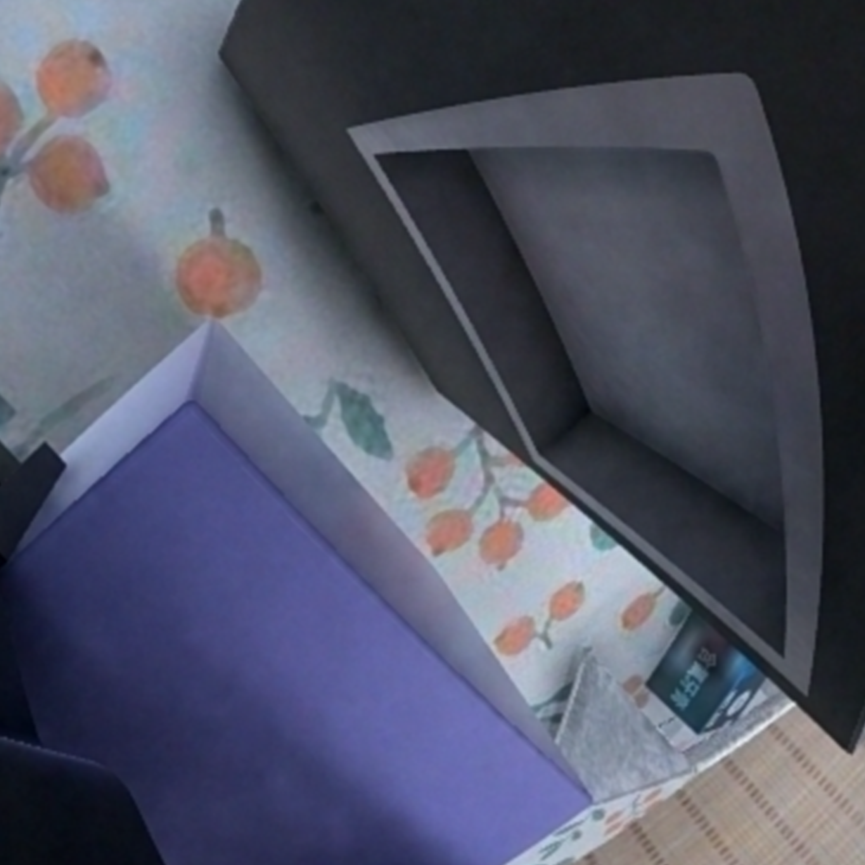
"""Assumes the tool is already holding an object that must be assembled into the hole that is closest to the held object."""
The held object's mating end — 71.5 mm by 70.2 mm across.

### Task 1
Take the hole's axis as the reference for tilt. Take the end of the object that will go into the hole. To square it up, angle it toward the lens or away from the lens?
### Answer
Away from the lens

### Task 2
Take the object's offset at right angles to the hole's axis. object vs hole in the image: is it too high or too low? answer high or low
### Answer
high

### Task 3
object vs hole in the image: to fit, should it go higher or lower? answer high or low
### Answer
low

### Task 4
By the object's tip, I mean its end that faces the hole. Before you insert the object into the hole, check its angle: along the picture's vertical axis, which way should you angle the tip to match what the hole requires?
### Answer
Down
